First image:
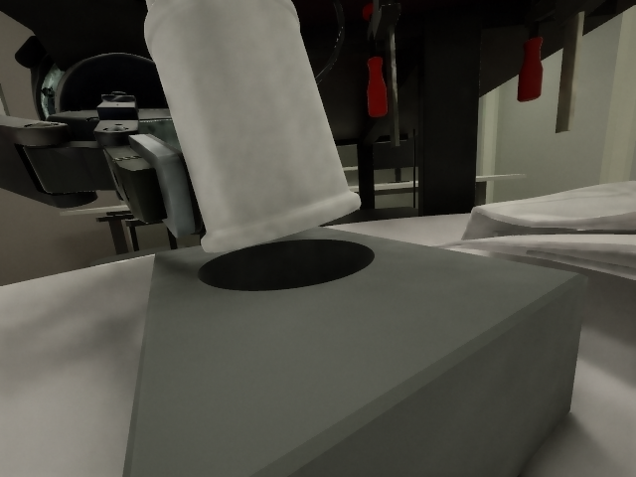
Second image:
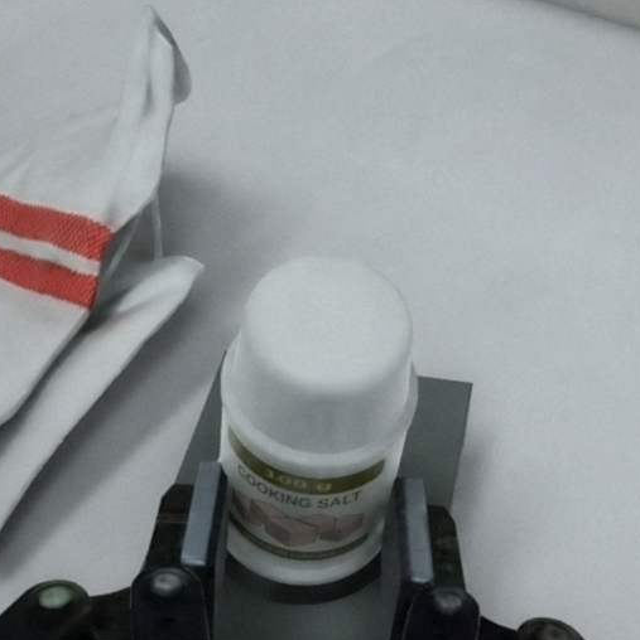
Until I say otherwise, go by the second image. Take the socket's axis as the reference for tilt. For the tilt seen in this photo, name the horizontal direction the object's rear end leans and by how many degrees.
Right, 6°

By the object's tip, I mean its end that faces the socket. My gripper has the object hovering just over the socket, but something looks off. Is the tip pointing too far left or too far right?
Too far left.

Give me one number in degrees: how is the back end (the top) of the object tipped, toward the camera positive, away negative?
+9°

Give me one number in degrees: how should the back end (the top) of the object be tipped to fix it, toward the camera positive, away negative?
-9°

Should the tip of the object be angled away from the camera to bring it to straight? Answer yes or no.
no
